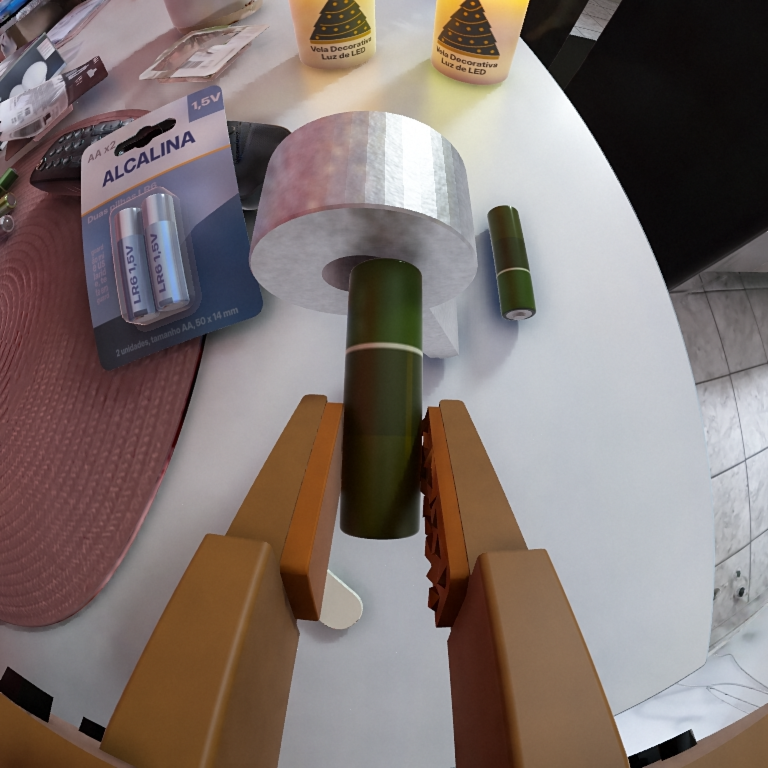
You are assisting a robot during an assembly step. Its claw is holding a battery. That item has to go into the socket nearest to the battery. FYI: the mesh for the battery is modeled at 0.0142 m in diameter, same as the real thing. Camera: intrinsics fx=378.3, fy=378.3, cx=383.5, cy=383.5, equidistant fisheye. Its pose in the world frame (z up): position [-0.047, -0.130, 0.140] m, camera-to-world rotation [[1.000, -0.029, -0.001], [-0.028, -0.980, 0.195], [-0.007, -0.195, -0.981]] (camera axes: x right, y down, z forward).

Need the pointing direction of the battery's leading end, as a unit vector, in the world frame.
[0.05, 1.00, 0.01]

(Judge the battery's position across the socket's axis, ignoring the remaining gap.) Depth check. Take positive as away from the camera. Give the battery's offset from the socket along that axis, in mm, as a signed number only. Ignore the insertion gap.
-5.4

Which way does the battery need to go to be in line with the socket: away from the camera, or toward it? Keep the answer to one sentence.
It needs to go away from the camera.

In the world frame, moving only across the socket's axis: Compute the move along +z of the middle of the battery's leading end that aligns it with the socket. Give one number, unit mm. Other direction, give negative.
-5.2

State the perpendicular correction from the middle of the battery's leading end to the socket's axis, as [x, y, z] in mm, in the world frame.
[-5.0, 0.2, -5.2]

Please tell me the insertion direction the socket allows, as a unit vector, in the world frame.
[0.04, 1.00, 0.00]

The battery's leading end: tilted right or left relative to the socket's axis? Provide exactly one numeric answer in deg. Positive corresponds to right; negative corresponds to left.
1

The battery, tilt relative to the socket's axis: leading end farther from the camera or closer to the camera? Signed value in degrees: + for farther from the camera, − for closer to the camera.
-1
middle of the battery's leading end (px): (386, 267)
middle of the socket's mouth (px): (362, 275)
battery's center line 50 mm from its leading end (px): (379, 531)
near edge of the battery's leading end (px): (387, 251)
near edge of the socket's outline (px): (361, 255)
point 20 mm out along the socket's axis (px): (359, 367)
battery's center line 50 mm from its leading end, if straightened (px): (383, 532)
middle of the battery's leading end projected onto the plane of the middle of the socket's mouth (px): (386, 263)
